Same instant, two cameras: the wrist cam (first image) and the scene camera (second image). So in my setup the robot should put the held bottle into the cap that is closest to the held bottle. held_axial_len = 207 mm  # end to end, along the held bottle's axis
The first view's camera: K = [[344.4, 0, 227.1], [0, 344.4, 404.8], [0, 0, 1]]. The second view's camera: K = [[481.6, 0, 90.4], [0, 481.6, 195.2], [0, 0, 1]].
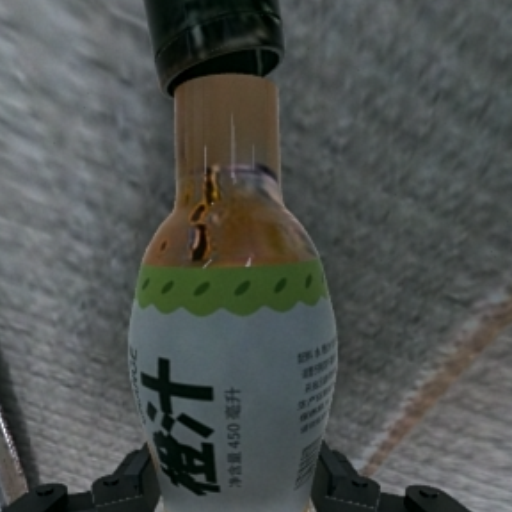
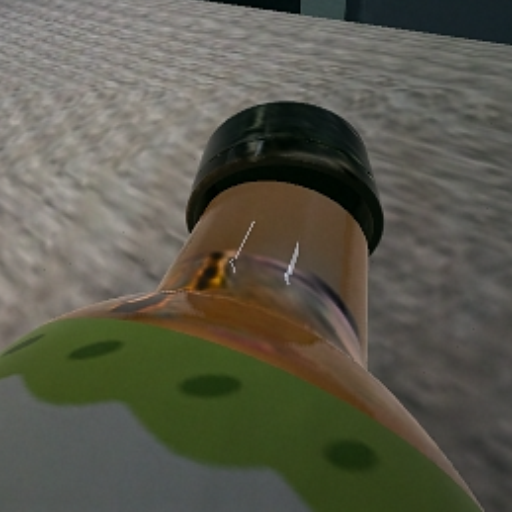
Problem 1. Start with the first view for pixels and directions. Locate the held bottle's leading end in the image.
[225, 94]

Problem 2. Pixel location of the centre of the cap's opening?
[222, 77]

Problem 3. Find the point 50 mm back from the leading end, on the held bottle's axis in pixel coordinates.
[231, 298]

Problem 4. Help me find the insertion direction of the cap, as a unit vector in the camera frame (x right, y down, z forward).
[-0.21, -0.85, -0.48]

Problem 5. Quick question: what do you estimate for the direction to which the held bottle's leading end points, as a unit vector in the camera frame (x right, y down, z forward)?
[-0.03, -0.89, -0.46]

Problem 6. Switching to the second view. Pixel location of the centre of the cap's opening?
[277, 229]

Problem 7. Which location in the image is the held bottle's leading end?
[278, 242]

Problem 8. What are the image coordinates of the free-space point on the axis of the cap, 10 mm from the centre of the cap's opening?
[276, 275]

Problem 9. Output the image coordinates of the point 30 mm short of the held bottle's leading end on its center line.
[229, 405]

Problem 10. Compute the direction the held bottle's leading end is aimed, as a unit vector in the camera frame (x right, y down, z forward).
[0.46, -0.63, 0.63]

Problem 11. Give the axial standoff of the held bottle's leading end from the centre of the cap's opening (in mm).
3.3 mm

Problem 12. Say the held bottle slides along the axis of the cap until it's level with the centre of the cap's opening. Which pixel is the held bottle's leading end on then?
[278, 228]

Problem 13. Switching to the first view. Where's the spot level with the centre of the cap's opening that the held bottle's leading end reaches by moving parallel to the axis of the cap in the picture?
[223, 76]

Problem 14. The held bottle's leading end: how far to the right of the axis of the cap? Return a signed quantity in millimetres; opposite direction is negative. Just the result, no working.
+0.2

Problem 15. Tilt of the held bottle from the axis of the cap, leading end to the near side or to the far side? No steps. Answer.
Far side

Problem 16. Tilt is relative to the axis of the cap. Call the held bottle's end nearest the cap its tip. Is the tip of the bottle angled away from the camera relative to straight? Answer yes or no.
yes

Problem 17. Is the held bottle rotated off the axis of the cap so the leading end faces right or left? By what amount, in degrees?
Right, 10 deg

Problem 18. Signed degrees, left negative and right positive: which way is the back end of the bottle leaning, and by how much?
-10°

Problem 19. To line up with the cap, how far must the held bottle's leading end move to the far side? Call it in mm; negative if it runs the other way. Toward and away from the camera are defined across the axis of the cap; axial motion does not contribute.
+0.2
